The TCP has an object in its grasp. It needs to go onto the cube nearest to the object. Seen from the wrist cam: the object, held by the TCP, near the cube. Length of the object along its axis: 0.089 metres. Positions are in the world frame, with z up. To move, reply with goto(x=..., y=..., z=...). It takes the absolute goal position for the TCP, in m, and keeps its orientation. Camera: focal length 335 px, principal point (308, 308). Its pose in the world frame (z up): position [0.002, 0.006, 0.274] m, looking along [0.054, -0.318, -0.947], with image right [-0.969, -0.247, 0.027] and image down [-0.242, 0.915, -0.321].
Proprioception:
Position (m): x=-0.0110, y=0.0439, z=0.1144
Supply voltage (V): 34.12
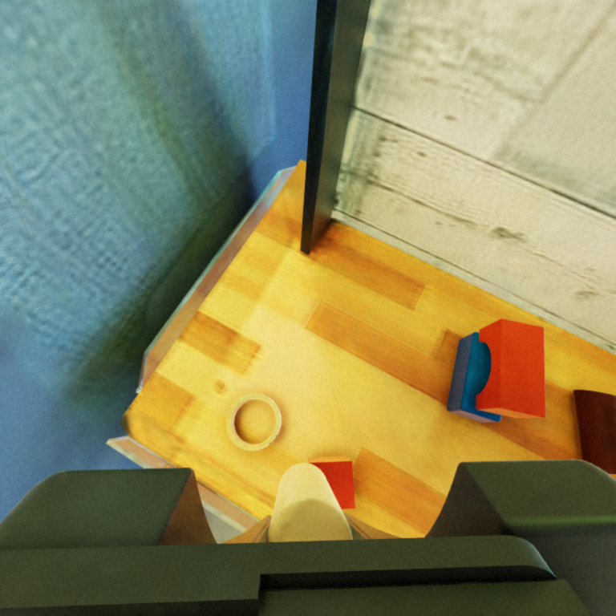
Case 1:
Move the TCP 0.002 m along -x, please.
goto(x=-0.0130, y=0.0439, z=0.1144)
